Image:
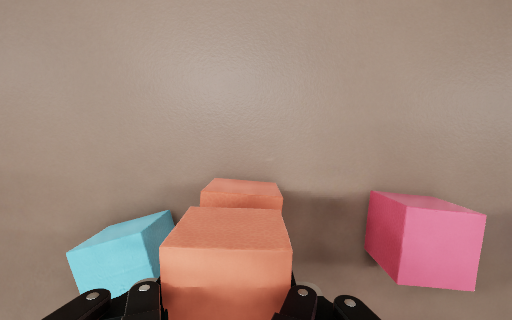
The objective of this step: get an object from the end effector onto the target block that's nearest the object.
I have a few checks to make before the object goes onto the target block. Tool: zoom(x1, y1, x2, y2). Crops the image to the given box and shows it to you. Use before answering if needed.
zoom(120, 140, 300, 320)
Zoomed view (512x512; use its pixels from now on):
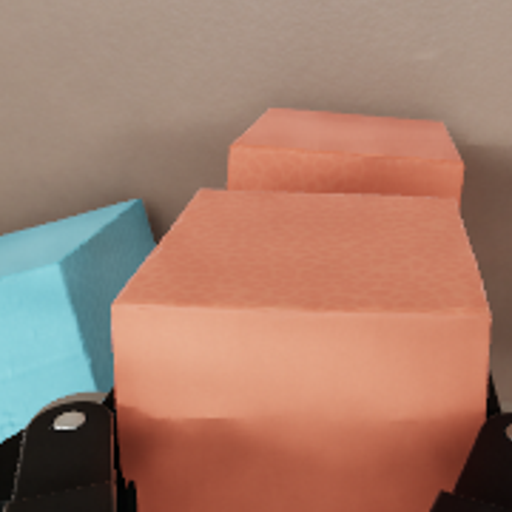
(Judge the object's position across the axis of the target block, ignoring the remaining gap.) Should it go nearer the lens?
Yes
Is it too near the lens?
No
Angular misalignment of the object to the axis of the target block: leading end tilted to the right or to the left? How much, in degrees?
left, 1°
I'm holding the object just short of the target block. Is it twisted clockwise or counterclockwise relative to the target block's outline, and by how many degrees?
Counterclockwise, 5 degrees.
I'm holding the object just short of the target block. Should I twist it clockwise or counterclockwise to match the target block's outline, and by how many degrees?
Clockwise, 5 degrees.
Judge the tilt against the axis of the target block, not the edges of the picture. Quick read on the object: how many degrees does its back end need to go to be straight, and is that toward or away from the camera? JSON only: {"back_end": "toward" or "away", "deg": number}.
{"back_end": "toward", "deg": 3}
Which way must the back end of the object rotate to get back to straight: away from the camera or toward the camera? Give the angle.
Toward the camera, 3°
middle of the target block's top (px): (334, 273)
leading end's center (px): (327, 306)
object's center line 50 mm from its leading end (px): (302, 446)
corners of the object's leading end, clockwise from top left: (199, 187), (457, 192), (449, 420), (204, 415)
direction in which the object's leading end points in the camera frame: [0.00, -0.14, 0.99]
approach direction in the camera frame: [0.01, -0.09, 1.00]
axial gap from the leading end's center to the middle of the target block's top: 9.3 mm
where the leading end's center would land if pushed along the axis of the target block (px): (330, 291)
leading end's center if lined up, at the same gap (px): (331, 287)
